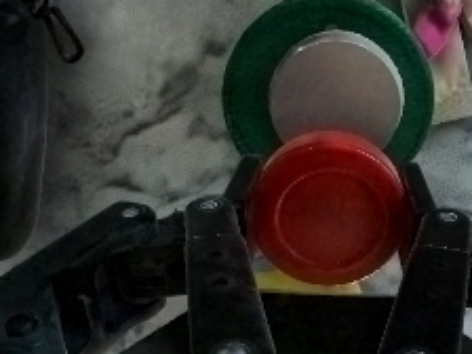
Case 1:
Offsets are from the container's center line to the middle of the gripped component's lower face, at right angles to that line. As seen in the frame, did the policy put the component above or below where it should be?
Below
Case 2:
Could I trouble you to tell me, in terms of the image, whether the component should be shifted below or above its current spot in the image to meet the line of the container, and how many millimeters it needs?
Above, 27.0 mm
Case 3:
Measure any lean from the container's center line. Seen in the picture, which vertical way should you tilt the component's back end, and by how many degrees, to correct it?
Up, 5°
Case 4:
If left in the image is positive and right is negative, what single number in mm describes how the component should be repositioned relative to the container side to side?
-1.8 mm
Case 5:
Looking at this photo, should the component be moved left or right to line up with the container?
It should be moved right.
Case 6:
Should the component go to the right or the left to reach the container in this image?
The right
